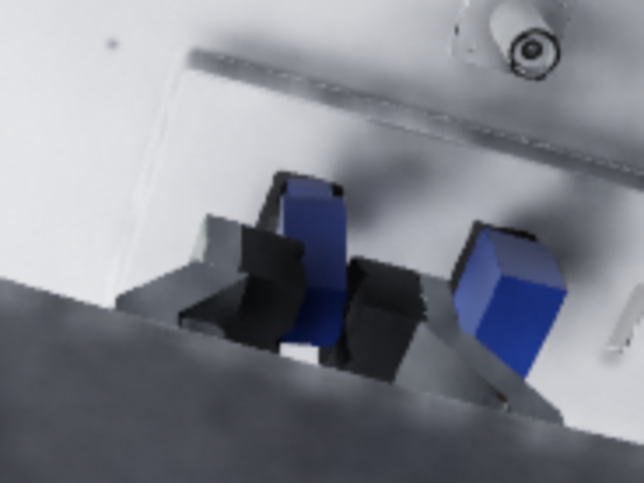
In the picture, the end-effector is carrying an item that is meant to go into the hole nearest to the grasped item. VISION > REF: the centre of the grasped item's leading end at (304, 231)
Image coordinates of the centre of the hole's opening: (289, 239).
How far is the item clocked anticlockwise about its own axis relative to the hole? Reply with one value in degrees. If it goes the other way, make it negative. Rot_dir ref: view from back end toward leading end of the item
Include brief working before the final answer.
Across its leading end, its midline runs from (283, 229) to (324, 232)
Matched to the hole, that would run from (284, 225) to (323, 236)
So it's rolled about 12° anticlockwise
So: 12
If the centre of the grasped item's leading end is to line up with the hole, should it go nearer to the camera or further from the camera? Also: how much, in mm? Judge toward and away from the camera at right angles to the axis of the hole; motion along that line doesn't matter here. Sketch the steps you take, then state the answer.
Leading end at (304, 231), hole at (289, 239)
Gap along the axis ≈ 6.7 mm
Pushed straight in, it lands at (301, 212)
Its miss has a component of 25.1 px nearer to the camera
Scale that way ≈ 5.29 px/mm
Offset = 25.1 / 5.29 = 4.7 mm
So: 4.7 mm further
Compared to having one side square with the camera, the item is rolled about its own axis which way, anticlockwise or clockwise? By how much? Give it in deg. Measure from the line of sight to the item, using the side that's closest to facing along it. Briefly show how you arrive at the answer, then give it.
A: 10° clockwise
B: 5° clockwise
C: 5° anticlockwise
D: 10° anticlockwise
Across its leading end, its midline runs from (283, 229) to (324, 232)
Square to the camera, that would run from (283, 232) to (324, 229)
So it's rolled about 10° clockwise
So: A
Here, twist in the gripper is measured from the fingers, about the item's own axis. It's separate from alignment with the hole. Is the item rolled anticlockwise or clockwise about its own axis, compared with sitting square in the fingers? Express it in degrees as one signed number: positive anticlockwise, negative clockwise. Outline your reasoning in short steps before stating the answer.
Across its leading end, its midline runs from (283, 229) to (324, 232)
Square in the fingers, that would run from (284, 225) to (323, 236)
So it's rolled about 13° anticlockwise
So: 13
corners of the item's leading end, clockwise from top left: (289, 177), (330, 180), (318, 282), (278, 279)
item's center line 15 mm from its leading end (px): (307, 276)
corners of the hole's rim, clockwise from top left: (283, 180), (332, 193), (294, 295), (247, 283)
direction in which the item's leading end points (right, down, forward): [0.03, -0.35, 0.94]
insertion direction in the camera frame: [0.02, -0.36, 0.93]
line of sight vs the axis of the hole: 28°
